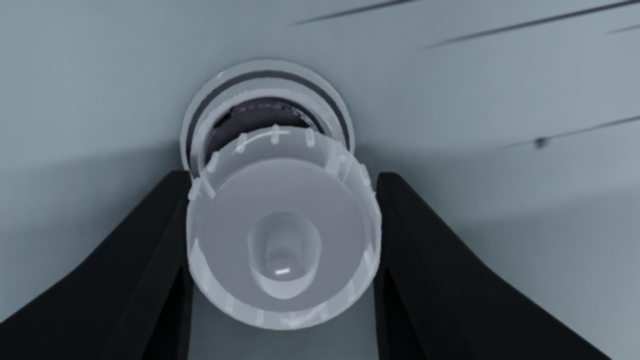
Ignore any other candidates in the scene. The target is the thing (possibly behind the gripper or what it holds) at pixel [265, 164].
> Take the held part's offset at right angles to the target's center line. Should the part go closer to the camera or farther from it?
Closer

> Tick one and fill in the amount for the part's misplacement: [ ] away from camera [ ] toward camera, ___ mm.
Away from camera, 7.8 mm
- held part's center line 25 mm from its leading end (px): [283, 283]
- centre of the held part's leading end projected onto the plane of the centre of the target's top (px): [282, 204]
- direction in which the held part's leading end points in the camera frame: [-0.05, -0.30, 0.95]
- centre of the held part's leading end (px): [284, 215]

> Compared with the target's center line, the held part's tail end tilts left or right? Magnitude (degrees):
left, 3 degrees

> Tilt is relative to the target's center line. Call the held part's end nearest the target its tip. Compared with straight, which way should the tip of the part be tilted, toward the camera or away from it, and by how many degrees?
Toward the camera, 9°

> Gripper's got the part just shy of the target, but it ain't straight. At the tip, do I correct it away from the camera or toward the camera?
Toward
